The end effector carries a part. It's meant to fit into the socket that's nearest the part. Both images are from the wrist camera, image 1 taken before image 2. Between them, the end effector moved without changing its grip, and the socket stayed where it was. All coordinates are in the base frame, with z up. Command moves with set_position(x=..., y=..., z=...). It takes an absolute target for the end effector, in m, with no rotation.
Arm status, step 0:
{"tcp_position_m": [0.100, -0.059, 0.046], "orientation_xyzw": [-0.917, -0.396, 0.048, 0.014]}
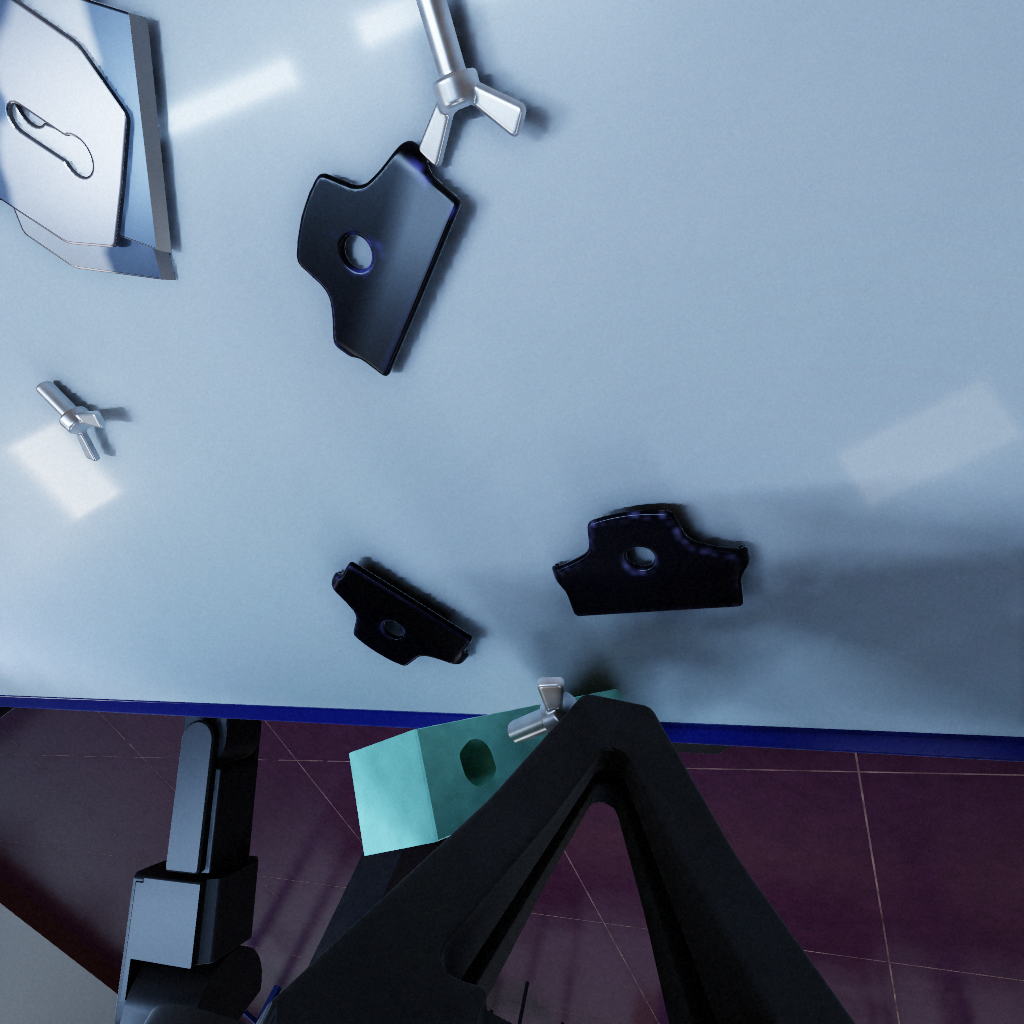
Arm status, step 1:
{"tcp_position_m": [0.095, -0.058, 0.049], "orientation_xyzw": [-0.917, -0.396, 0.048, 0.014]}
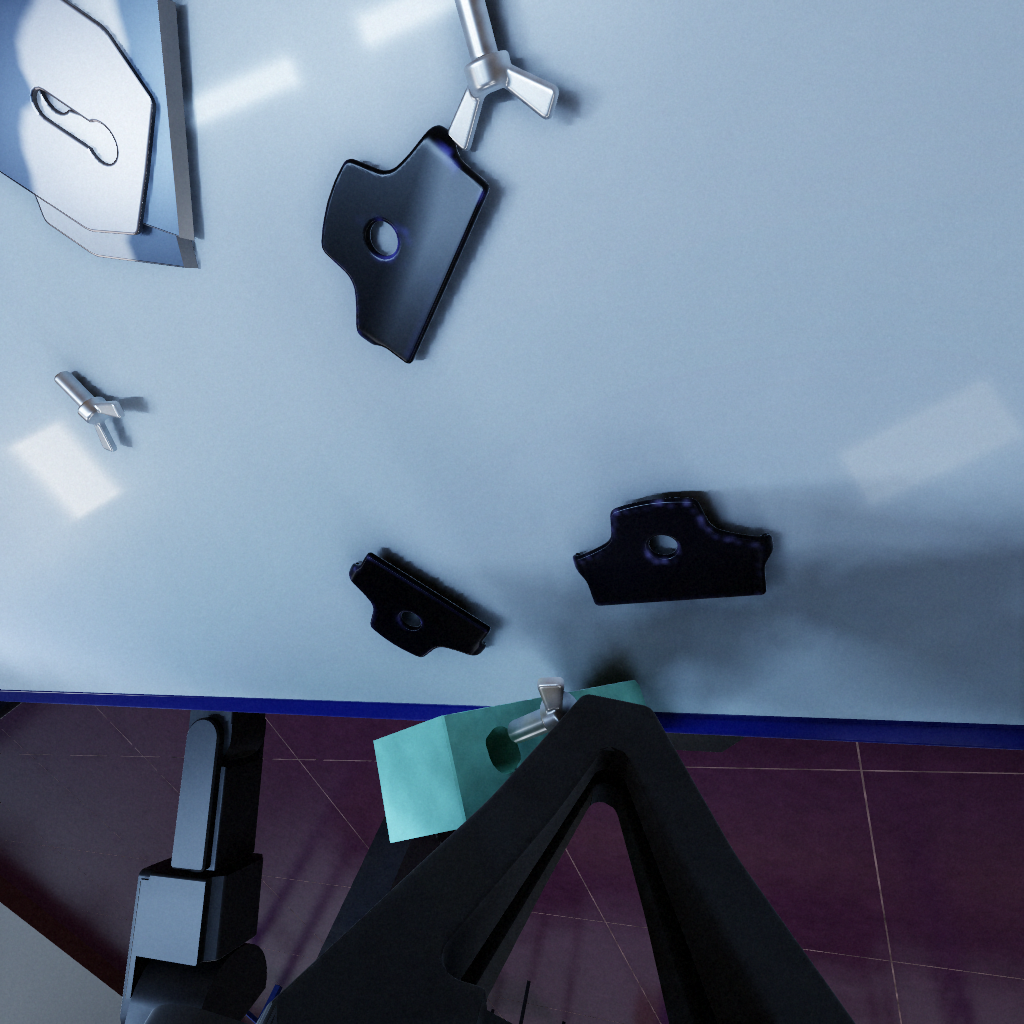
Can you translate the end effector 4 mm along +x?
set_position(x=0.099, y=-0.058, z=0.049)
